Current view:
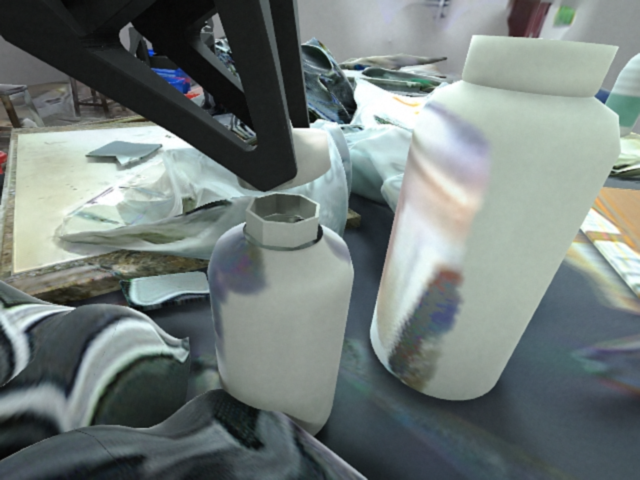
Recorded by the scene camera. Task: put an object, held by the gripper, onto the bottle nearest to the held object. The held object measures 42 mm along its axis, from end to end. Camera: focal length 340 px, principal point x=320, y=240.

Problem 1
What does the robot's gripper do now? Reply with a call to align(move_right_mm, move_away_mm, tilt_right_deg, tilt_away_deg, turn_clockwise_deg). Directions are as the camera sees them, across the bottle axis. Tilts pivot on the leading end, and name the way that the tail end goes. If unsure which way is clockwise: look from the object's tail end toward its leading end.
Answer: align(-0.1, -0.5, 13, -2, 0)
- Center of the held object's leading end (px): x=285, y=173
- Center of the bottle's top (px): x=284, y=206
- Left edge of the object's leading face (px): x=239, y=182
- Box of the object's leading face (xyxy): [239, 158, 331, 192]
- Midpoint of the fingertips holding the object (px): x=290, y=164
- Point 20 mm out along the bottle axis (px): x=285, y=160
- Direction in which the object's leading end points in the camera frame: [0.16, 0.85, 0.50]
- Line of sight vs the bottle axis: 64°
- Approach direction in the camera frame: [-0.07, 0.85, 0.52]
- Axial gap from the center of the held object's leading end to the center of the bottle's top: 14.3 mm
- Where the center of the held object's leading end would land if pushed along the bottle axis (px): x=284, y=206
